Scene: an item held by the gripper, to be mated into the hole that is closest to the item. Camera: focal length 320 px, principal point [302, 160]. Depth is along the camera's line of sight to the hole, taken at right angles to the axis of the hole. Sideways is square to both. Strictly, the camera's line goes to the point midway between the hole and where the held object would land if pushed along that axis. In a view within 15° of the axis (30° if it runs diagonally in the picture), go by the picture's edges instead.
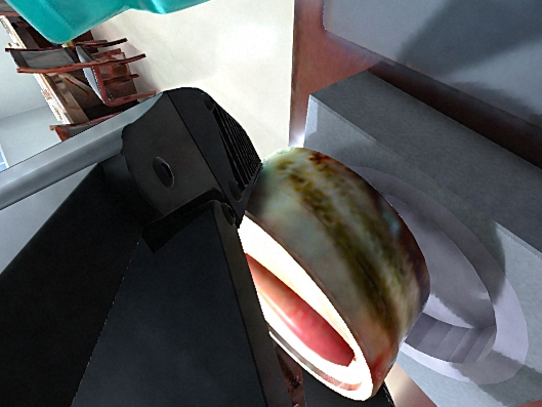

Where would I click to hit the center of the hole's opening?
[388, 273]
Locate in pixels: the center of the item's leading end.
[332, 234]
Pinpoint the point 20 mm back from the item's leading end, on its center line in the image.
[296, 271]
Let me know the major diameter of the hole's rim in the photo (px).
225
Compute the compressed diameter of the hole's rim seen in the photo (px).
110
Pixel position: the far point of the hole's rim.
[353, 296]
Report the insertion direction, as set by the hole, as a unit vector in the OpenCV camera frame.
[0.74, -0.43, 0.52]
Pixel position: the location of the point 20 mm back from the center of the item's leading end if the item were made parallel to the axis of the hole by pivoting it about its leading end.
[292, 266]
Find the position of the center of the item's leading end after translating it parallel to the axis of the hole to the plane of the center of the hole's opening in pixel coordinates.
[353, 218]
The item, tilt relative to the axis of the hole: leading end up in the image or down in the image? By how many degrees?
5.7° up
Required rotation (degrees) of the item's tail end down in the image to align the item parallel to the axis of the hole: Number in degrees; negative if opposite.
-5.7
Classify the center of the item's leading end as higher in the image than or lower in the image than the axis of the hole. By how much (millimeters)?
24.3 mm higher
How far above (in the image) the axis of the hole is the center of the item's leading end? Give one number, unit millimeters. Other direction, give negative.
24.3
